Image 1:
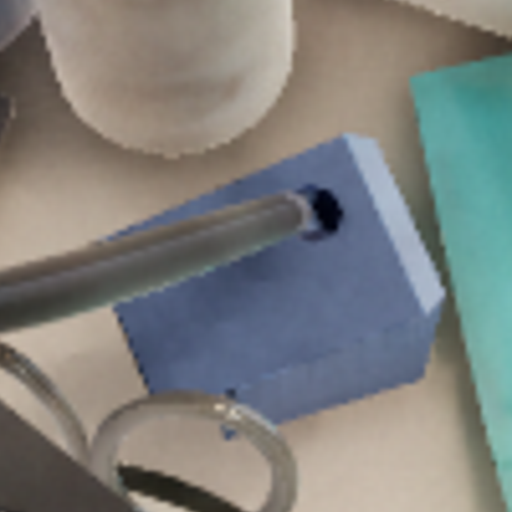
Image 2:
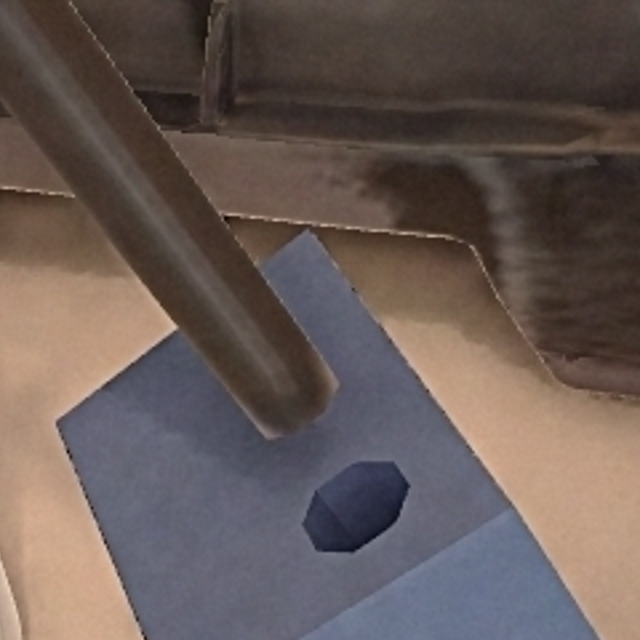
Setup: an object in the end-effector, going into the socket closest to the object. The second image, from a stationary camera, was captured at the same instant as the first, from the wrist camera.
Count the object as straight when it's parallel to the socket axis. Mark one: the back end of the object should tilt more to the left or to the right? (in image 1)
right
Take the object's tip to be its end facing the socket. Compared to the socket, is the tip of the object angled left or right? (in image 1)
Right.
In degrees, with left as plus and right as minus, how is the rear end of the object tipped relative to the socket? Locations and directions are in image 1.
+11°
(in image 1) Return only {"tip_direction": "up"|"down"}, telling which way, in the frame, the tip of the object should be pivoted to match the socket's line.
{"tip_direction": "down"}
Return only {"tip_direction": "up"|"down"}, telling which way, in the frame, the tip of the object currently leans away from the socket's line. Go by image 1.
{"tip_direction": "up"}
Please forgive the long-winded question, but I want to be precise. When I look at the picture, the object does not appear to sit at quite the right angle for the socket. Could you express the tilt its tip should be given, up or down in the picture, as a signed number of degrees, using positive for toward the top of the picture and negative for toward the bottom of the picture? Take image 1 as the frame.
-4°
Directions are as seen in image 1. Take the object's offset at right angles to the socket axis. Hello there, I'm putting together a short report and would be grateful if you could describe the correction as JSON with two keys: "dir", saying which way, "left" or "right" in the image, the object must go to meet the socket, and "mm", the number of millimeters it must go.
{"dir": "right", "mm": 1.7}
